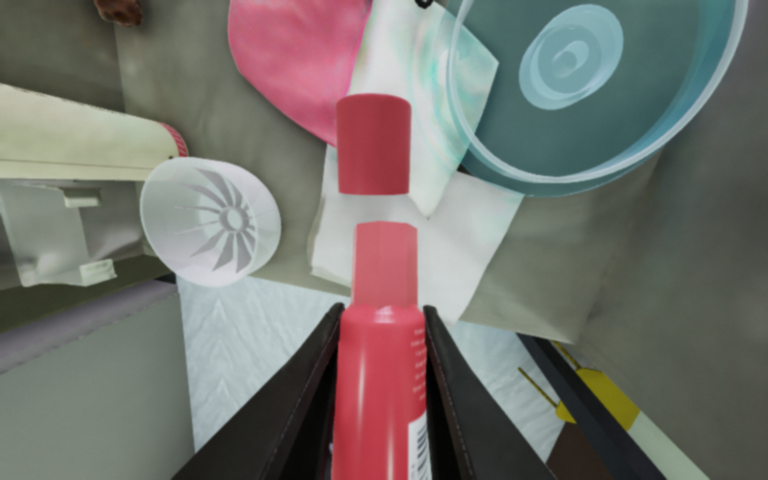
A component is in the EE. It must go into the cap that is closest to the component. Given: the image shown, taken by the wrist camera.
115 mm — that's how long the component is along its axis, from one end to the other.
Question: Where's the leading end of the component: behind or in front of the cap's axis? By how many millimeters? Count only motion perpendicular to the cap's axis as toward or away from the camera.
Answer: Unclear from this view: probably between 23.0 mm in front and 2.0 mm behind. I'd look again from closer, or from another side.

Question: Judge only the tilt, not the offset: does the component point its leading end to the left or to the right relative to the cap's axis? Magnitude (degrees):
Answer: 1 degree right

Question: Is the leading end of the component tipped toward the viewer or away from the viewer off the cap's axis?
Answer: Away

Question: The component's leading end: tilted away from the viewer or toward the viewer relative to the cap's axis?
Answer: Away
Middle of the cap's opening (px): [374, 192]
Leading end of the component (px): [384, 228]
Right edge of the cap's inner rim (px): [407, 192]
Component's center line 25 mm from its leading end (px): [383, 286]
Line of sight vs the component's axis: 78 degrees
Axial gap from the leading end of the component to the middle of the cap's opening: 15.0 mm
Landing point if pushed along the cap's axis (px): [385, 194]
